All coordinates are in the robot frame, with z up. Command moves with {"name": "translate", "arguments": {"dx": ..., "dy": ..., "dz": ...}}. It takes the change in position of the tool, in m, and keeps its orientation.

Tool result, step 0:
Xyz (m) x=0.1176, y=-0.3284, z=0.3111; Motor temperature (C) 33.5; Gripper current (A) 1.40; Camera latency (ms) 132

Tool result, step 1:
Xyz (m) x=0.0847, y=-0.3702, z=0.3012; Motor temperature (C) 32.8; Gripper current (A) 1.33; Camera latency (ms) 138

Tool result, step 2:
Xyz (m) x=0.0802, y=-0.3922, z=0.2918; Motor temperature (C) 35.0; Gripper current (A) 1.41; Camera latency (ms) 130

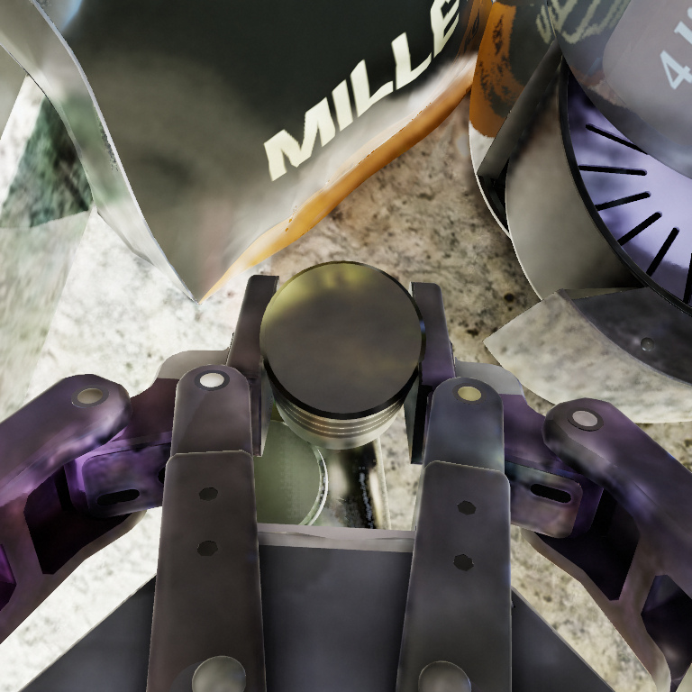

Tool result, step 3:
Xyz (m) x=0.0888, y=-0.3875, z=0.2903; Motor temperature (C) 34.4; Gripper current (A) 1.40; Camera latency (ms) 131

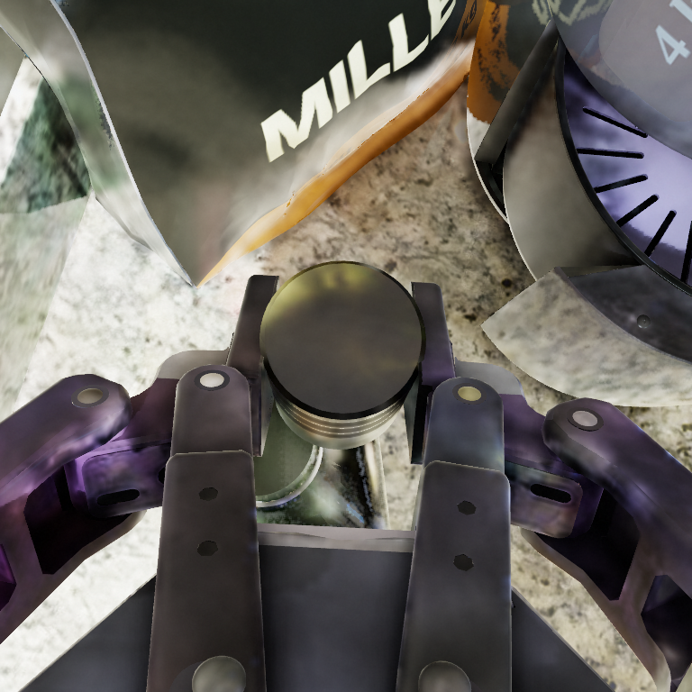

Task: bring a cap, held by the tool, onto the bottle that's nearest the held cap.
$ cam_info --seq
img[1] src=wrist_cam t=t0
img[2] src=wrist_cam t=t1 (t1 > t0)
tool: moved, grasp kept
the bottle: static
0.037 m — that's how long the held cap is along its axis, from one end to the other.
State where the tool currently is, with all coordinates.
x=0.0888, y=-0.3875, z=0.2903
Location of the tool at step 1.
x=0.0847, y=-0.3702, z=0.3012
